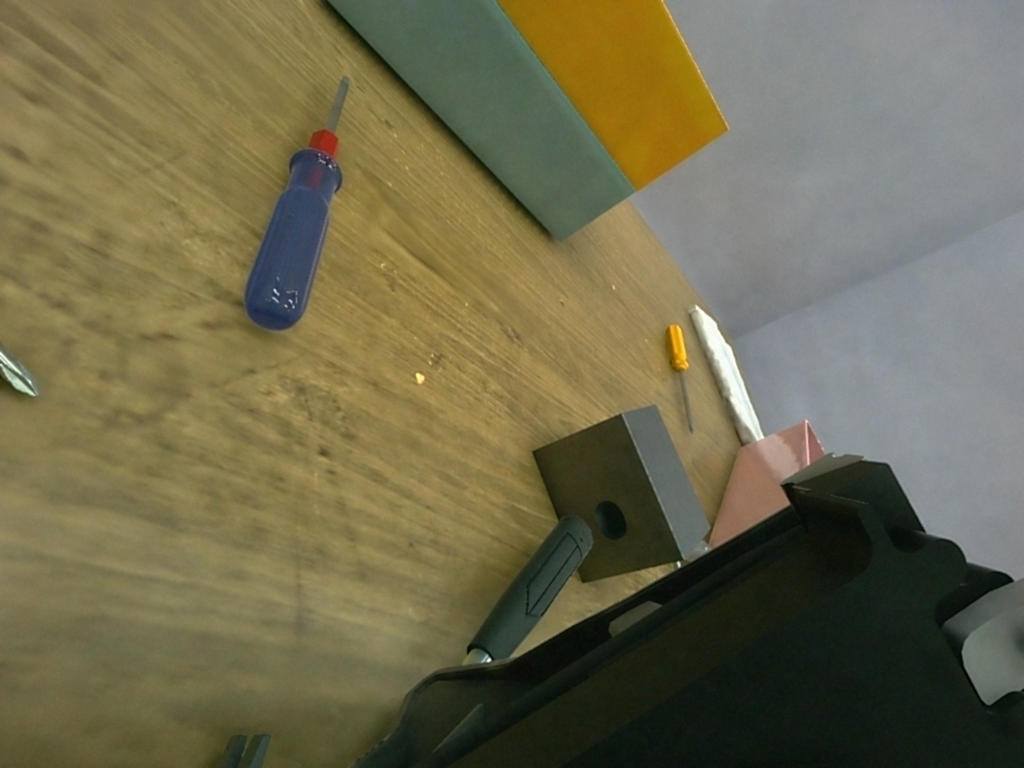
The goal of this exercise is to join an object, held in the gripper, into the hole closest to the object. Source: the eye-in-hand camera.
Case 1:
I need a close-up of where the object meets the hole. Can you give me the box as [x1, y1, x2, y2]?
[440, 440, 640, 640]
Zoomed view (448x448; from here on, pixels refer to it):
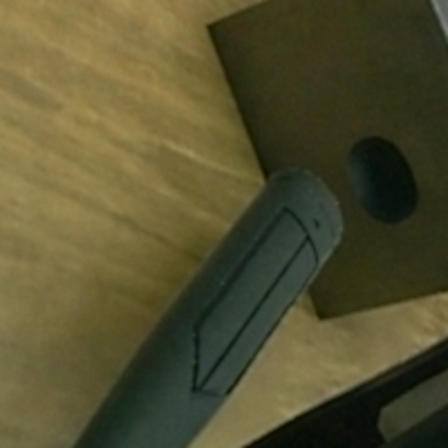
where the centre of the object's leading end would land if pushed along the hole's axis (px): [353, 175]

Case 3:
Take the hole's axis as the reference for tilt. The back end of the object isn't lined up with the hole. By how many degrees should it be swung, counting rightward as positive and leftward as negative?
-4°

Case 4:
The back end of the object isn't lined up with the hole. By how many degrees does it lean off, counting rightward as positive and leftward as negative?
+4°
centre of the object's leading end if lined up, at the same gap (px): [338, 210]
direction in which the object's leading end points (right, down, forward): [0.49, -0.25, 0.84]

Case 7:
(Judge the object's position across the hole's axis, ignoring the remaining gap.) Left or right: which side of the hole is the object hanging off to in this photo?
left

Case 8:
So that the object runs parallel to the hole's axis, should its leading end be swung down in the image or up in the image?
down
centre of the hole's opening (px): [381, 179]
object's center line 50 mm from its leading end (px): [195, 352]
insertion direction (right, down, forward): [0.55, -0.04, 0.83]
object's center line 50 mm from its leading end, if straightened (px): [175, 290]
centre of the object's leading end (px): [307, 204]
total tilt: 13°
